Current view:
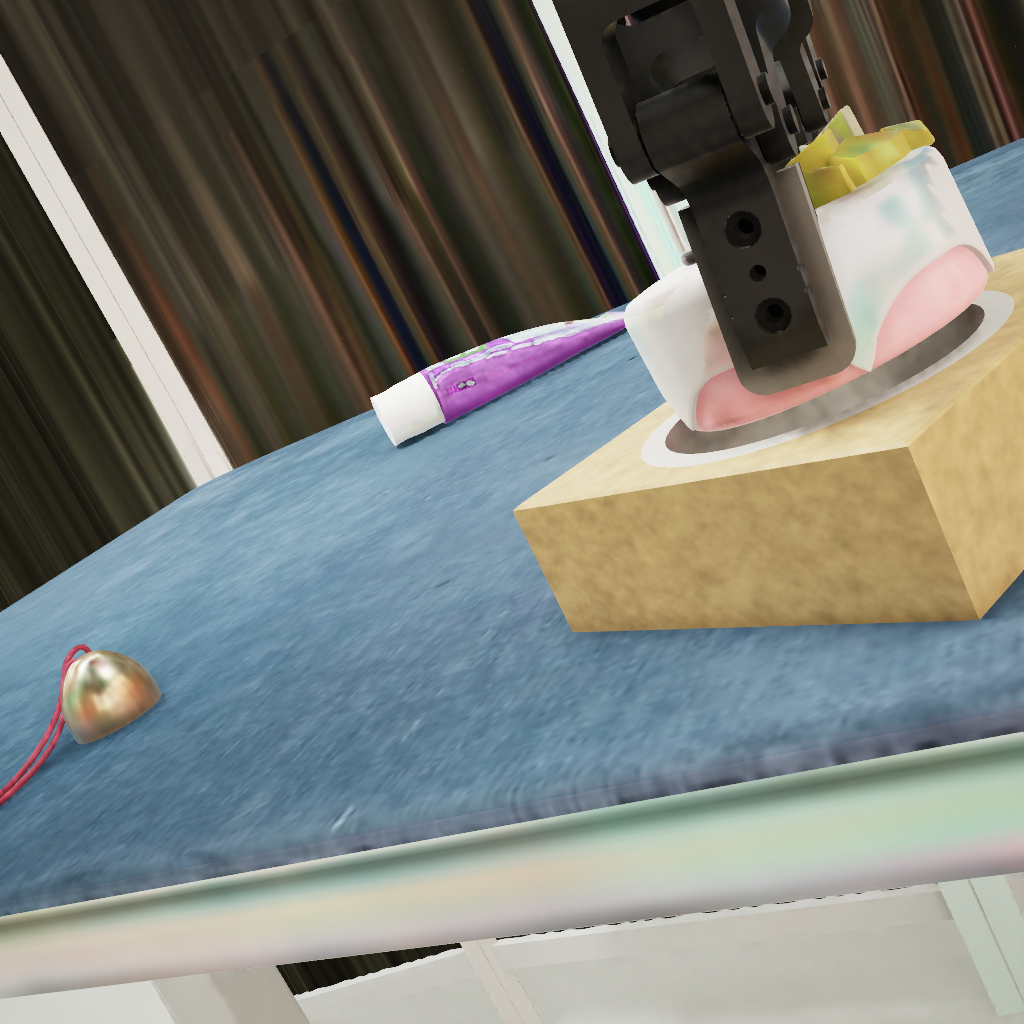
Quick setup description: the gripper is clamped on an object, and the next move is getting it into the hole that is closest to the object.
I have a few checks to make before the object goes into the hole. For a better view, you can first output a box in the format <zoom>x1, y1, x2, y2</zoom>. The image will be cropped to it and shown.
<zoom>474, 120, 1024, 670</zoom>
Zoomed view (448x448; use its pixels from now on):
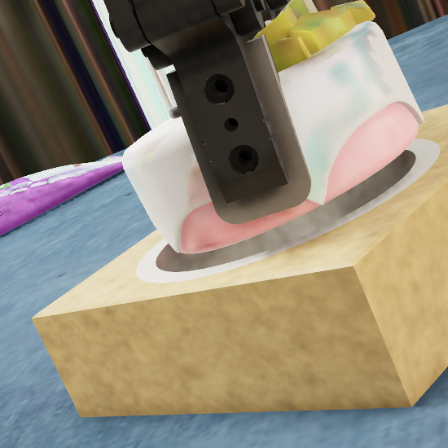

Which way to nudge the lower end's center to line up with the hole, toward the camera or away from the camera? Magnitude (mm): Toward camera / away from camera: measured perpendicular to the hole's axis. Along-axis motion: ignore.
6 mm away

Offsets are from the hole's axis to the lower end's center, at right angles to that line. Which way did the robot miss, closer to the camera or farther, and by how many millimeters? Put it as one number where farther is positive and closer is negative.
-6 mm

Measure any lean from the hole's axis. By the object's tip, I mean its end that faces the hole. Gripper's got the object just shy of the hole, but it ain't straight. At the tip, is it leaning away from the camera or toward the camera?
Toward

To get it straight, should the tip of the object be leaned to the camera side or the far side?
Lean it 2° to the far side.

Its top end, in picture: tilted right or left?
left

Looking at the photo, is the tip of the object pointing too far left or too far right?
It's pointing too far right.
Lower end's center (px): (293, 191)
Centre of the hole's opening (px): (279, 208)
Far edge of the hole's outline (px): (270, 183)
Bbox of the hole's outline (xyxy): [155, 148, 415, 272]
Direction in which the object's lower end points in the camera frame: [0.49, 0.86, 0.17]
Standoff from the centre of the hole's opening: 4 mm
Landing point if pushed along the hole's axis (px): (299, 206)
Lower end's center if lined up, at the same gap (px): (273, 194)
